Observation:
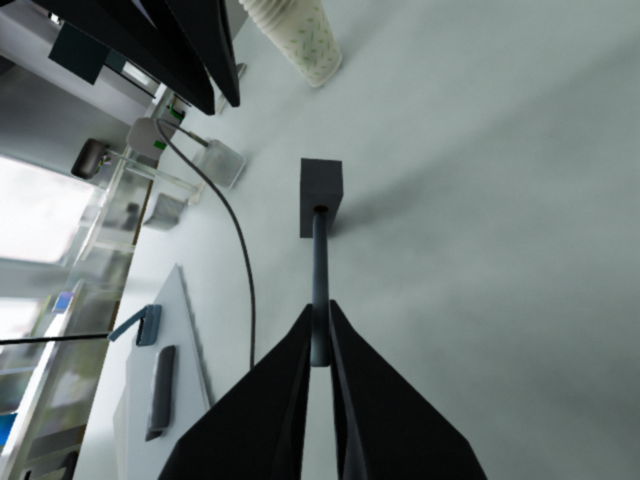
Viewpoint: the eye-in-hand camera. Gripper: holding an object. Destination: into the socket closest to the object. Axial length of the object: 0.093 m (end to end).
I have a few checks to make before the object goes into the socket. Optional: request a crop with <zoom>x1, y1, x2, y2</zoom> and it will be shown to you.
<zoom>280, 170, 380, 270</zoom>
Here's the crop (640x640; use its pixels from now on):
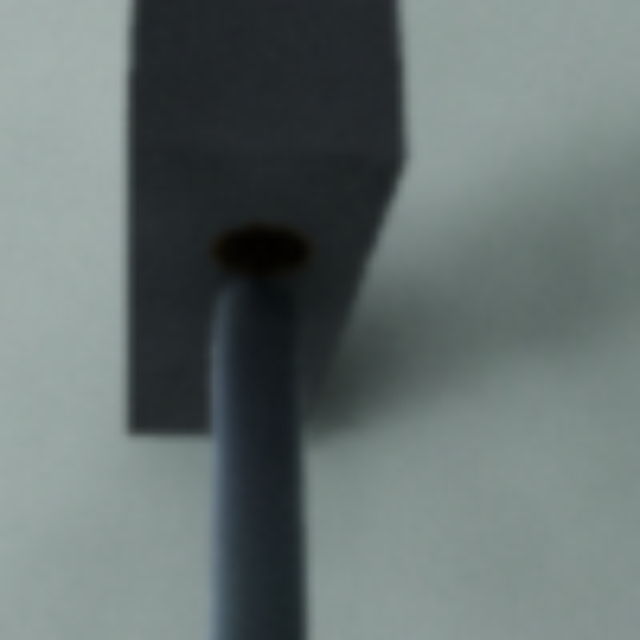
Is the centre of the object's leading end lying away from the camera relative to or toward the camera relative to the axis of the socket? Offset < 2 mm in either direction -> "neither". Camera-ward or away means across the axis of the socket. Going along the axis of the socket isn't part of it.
Away
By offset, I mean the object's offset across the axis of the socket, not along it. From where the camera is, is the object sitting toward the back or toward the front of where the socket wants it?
back
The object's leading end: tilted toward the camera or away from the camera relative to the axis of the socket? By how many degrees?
Away, 13°
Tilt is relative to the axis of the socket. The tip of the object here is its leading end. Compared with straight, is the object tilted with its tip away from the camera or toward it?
It's tilted with its tip away from the camera.
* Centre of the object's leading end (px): x=257, y=300
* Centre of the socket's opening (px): x=261, y=251
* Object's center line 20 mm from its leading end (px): x=257, y=443
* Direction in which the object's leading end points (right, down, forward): [0.00, -0.83, 0.56]
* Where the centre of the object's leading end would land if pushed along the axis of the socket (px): x=257, y=287
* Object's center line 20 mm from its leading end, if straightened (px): x=258, y=463
